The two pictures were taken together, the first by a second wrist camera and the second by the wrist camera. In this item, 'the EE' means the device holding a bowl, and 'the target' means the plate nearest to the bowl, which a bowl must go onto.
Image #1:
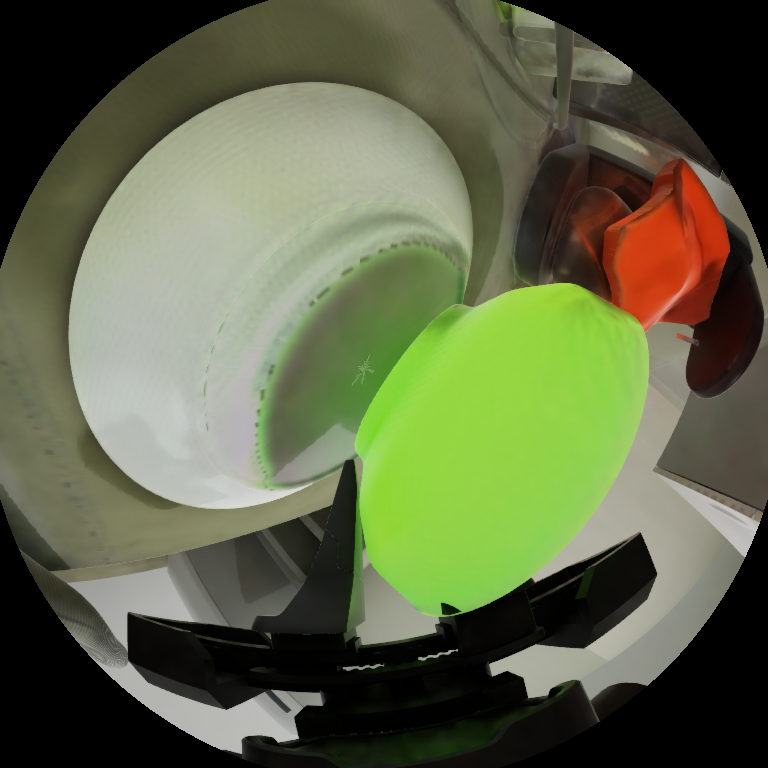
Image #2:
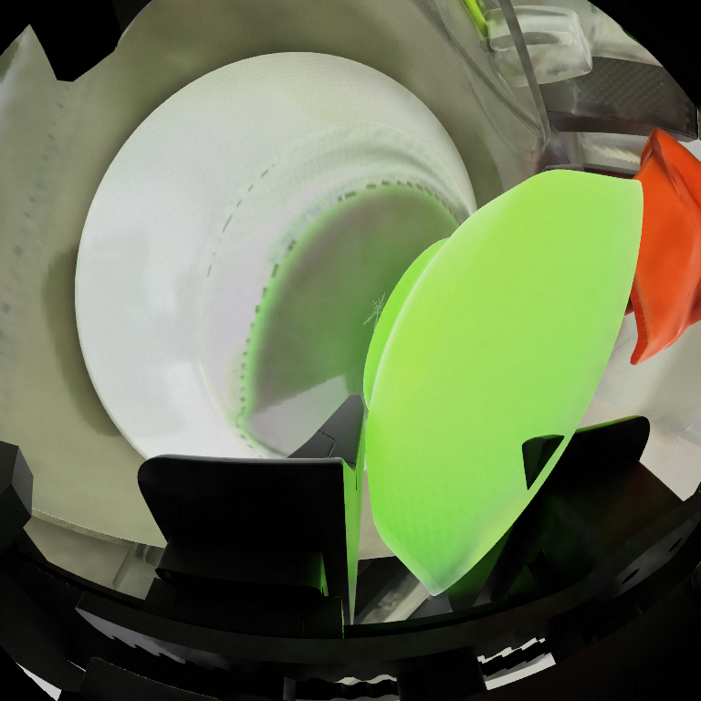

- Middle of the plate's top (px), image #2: (383, 311)
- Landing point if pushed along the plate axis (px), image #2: (409, 326)
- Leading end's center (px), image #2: (430, 334)
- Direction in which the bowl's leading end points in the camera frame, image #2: [-0.70, -0.42, 0.57]
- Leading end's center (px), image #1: (413, 381)
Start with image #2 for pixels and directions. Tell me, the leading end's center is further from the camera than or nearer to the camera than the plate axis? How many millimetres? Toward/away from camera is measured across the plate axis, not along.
20.0 mm further
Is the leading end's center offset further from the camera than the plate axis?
Yes
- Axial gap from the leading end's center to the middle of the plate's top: 12.3 mm
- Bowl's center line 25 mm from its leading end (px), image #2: (481, 359)
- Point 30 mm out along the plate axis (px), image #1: (420, 412)
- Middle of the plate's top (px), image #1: (368, 371)
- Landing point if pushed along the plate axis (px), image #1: (394, 367)
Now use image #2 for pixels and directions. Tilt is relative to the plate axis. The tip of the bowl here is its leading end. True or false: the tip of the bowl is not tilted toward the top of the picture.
False
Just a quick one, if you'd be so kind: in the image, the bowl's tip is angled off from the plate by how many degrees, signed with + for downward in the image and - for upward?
-4.6°
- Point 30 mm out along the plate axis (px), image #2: (442, 332)
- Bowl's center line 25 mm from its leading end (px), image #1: (455, 411)
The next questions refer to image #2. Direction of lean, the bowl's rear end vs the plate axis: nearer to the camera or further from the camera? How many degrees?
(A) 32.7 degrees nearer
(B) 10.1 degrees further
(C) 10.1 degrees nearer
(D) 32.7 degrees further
B
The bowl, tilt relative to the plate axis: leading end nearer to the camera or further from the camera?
Nearer
